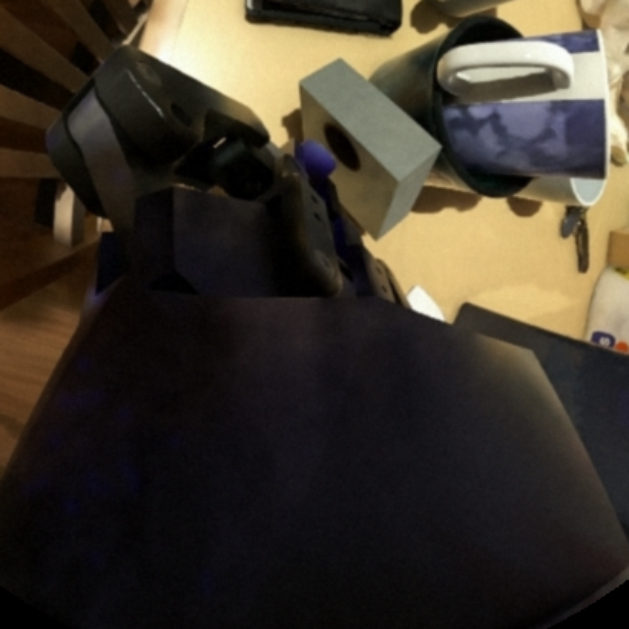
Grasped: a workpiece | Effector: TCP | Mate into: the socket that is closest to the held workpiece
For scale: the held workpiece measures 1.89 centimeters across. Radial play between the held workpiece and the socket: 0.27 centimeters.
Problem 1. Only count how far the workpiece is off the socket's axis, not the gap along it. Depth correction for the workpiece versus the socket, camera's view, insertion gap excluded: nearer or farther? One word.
farther
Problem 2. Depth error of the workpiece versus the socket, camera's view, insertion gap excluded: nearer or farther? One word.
nearer
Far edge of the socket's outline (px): (333, 152)
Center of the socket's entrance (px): (341, 147)
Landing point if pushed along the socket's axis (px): (341, 139)
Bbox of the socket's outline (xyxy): [325, 125, 358, 168]
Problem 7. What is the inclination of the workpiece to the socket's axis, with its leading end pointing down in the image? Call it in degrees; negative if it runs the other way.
-11
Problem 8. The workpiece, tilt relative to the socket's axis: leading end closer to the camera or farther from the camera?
Farther
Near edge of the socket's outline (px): (349, 141)
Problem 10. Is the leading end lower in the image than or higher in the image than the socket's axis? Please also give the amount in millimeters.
2.8 mm higher
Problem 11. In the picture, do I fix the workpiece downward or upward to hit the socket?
Fix it downward in the picture.
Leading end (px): (320, 154)
